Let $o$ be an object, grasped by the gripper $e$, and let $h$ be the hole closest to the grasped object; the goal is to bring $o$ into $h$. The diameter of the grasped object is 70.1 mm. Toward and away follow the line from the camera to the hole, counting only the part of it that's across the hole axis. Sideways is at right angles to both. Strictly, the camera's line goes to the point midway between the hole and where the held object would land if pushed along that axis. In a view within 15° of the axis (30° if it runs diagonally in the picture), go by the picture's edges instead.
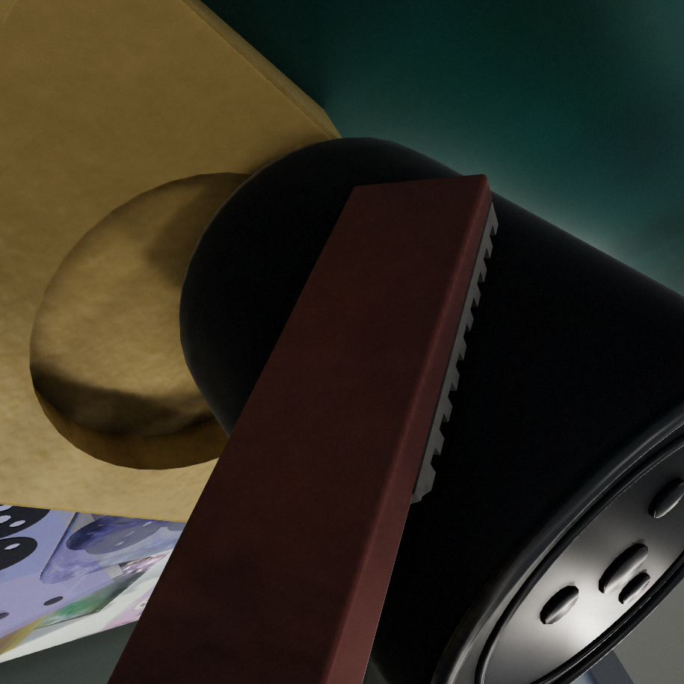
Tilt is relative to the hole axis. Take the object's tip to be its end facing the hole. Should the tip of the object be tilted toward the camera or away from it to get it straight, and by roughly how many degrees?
Toward the camera, 2°
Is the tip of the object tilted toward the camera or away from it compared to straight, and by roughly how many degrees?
Away from the camera, 2°
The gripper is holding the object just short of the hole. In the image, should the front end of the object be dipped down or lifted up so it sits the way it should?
down
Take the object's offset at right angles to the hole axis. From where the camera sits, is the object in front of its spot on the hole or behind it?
behind
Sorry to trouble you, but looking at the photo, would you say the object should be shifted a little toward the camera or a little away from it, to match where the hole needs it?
toward
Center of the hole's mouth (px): (215,337)
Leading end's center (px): (326,288)
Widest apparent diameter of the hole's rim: 344 px
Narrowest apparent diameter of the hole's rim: 269 px
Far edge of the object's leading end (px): (389,360)
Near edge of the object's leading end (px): (234,184)
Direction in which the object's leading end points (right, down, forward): [-0.55, -0.54, 0.64]
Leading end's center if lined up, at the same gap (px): (224,348)
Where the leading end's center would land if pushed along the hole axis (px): (315,279)
